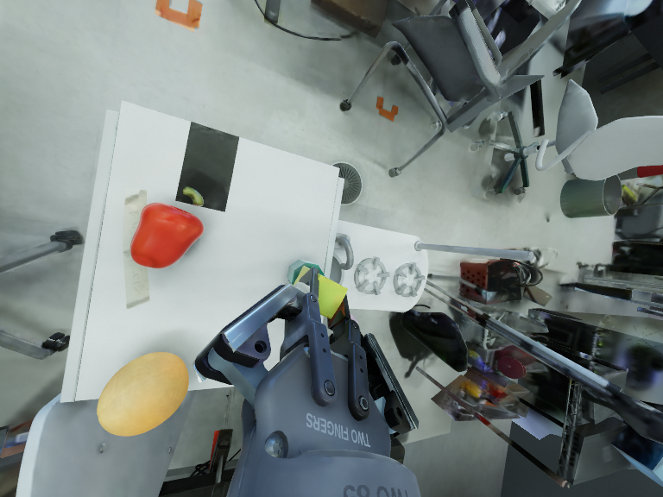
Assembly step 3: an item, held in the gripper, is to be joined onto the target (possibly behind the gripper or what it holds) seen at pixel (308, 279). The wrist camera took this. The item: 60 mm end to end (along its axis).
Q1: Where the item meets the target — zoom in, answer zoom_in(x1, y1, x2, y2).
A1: zoom_in(240, 220, 340, 320)
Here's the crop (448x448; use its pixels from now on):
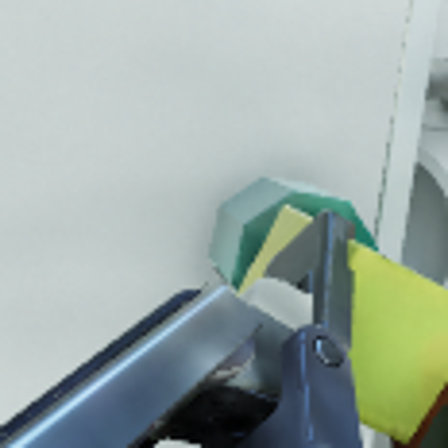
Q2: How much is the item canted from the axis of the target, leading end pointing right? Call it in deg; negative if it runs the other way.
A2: 0
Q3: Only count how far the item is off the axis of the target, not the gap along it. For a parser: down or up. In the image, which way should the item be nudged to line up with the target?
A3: up
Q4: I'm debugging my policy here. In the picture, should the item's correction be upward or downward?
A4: Upward
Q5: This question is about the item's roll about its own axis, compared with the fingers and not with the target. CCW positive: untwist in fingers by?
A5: -6°
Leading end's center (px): (306, 283)
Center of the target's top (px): (307, 265)
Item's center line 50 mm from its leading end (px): (372, 335)
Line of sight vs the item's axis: 19 deg
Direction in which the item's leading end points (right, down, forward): [-0.36, -0.05, 0.93]
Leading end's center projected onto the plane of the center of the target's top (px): (297, 276)
